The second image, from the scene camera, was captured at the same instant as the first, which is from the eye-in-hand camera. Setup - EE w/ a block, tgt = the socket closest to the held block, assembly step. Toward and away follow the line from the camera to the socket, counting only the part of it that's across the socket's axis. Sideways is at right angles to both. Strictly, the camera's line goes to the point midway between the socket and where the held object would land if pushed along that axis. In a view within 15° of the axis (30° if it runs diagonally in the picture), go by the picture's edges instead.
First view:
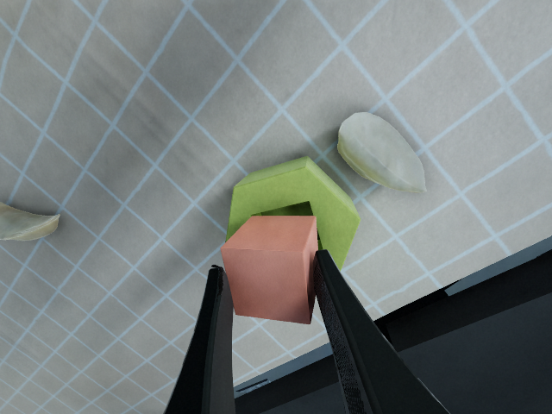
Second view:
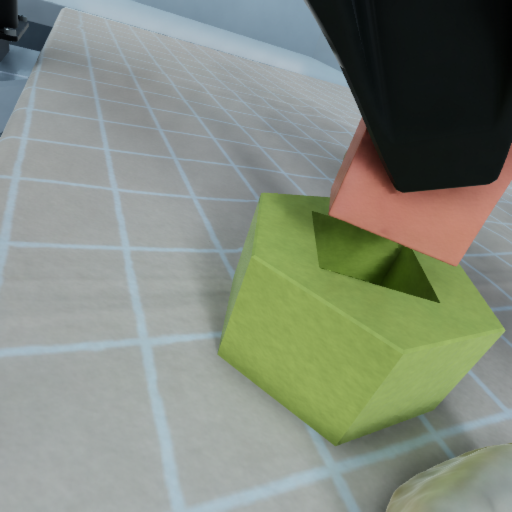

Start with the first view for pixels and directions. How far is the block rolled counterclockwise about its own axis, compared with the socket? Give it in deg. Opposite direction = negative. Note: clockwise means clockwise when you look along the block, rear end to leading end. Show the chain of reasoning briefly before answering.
Across its leading end, its midline runs from (256, 244) to (318, 246)
Matched to the socket, that would run from (257, 249) to (317, 240)
So it's rolled about 11° clockwise
=> -11
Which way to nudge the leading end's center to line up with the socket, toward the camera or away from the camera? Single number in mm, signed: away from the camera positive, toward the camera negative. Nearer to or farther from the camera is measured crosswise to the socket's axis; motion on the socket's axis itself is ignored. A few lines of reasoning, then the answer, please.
The first view: leading end at (286, 245), socket at (287, 235)
The second view: leading end at (384, 223), socket at (369, 251)
Let g be the gap along the axis, d the offset away from the first view's camera, and s the offset to the right in the first view
s ≈ 0.3 mm
In the first view it looks 5.1 mm out along the axis: 0.47 g + 0.88 d = 5.1
In the second view it looks 9.4 mm out along the axis: 0.91 g + 0.03 d - 0.41 s = 9.4
Solving: g = 10.5 mm, d = 0.2 mm
=> -0.2
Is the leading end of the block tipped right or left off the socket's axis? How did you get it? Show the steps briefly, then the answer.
Leading end at (286, 245)
30 mm back along its center line: (268, 279)
If it were straight, that would be at (278, 280)
The difference has a component of 9.6 px left
At about 2.36 px/mm, that's 9.6 / 2.36 = 4.1 mm
Its rear end leans asin(4.1 / 30) = 8° that way, so its leading end points right
=> right
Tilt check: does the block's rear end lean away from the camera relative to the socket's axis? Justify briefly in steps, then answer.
If it were straight, the block would be seen about 30° from end-on
It's seen about 33° from end-on
Its rear end leans 33 - 30 = 3° away from the camera, so its leading end points toward the camera
=> yes
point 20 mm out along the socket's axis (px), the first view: (283, 254)
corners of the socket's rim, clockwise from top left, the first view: (249, 215), (309, 200), (325, 256), (268, 266)
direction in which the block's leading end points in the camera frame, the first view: [0.28, -0.35, 0.89]
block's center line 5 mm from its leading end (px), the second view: (392, 207)
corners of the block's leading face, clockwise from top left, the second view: (330, 190), (428, 228), (457, 268), (326, 216)
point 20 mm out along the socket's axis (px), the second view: (400, 194)
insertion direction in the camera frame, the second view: [-0.28, 0.80, 0.53]
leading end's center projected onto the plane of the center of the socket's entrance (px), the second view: (368, 251)
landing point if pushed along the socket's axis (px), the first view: (287, 236)
